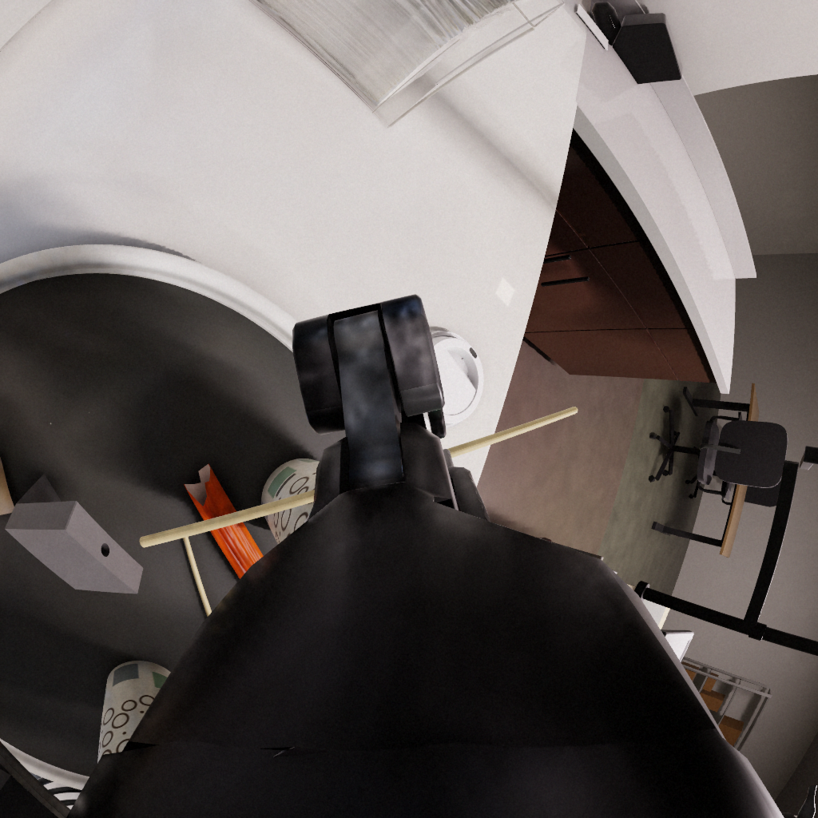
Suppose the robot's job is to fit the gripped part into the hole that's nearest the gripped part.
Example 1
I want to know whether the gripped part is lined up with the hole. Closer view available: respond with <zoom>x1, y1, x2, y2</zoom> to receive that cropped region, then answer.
<zoom>90, 500, 200, 610</zoom>
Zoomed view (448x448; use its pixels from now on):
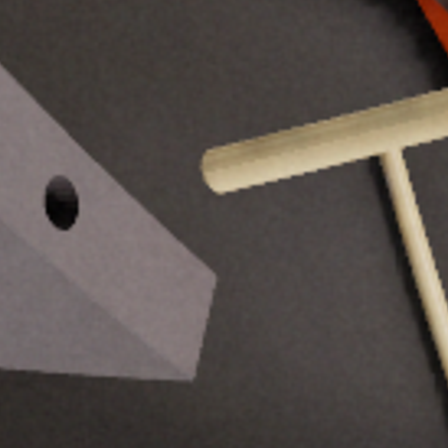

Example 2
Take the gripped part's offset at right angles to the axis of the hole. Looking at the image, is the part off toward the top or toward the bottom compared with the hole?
It's off toward the top of the image.

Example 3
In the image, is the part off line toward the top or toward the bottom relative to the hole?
Toward the top

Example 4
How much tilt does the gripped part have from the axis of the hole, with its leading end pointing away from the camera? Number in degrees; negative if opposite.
-9.8

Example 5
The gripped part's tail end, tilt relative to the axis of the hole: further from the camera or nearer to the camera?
Further

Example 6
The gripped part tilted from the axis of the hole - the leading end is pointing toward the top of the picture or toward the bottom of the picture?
Down

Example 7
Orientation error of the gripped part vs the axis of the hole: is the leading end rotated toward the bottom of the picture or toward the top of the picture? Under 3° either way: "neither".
Down

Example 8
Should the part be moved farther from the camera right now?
No

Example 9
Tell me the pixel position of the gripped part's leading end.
(210, 172)

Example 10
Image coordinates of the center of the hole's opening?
(61, 202)

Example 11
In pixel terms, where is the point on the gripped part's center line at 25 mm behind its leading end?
(410, 122)

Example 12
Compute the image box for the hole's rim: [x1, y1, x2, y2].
[44, 175, 78, 230]

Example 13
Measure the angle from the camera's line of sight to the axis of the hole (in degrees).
48.3°

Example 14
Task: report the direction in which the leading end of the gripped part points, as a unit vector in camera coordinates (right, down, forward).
[-0.93, 0.26, -0.26]

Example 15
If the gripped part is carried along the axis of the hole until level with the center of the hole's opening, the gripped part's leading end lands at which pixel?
(67, 174)
